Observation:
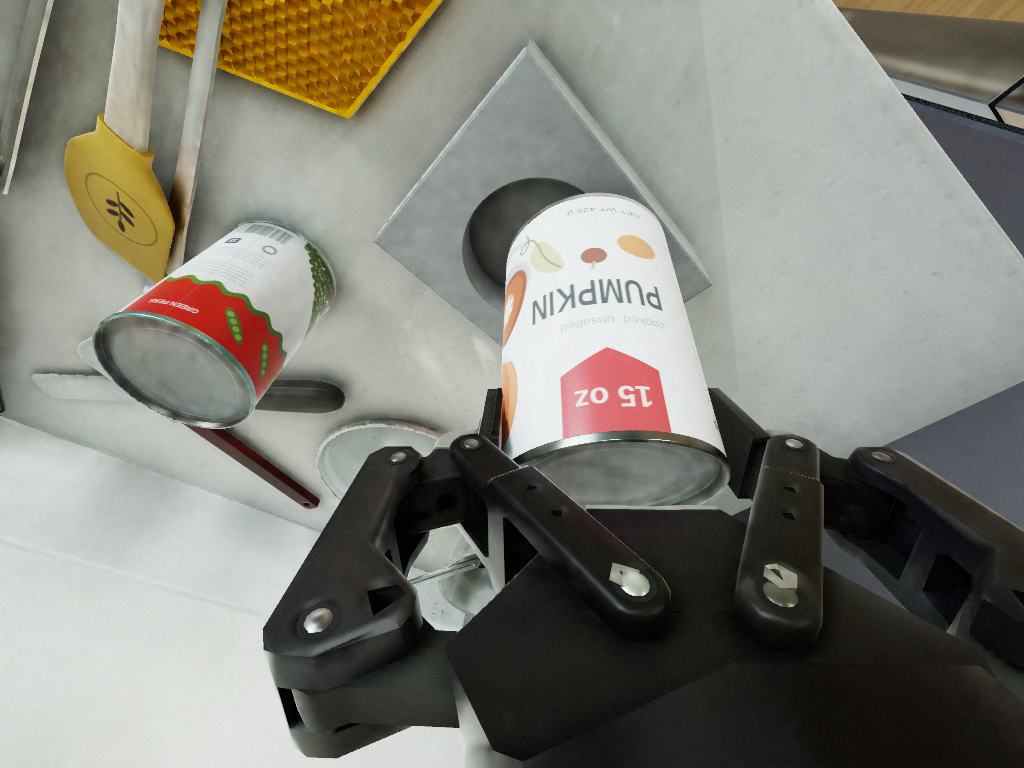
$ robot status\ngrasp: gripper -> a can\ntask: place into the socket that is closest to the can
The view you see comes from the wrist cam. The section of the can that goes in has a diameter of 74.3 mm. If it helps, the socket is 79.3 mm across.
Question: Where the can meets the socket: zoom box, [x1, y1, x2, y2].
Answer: [260, 70, 760, 570]
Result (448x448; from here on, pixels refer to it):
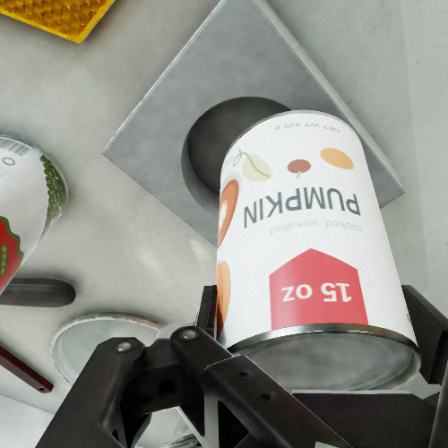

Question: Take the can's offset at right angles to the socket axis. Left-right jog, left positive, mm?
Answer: 23.8 mm

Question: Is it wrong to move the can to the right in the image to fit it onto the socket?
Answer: Yes

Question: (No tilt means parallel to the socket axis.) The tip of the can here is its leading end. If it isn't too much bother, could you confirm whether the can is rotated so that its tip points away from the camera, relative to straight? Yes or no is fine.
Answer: No

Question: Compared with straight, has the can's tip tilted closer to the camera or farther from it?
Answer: Closer to the camera.

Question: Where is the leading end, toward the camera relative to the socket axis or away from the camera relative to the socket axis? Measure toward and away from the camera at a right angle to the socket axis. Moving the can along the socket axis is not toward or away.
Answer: toward

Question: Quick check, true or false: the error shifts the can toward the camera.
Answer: True

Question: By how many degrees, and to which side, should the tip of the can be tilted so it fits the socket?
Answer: 2° to the right

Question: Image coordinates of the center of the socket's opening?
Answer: (247, 167)

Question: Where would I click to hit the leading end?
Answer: (290, 173)

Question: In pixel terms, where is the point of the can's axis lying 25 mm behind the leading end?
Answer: (294, 207)

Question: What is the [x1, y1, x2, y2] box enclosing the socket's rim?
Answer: [181, 96, 315, 223]

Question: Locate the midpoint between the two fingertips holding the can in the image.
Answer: (300, 297)

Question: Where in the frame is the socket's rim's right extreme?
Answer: (316, 164)

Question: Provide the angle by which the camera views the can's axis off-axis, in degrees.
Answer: 40°

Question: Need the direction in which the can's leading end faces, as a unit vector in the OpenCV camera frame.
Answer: [0.02, -0.82, 0.57]

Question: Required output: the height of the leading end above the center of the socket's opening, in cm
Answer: 2.21 cm

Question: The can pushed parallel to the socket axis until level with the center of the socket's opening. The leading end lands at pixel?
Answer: (288, 155)

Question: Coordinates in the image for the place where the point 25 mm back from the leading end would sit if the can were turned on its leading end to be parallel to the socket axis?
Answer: (292, 197)

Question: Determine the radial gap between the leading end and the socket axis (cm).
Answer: 2.45 cm
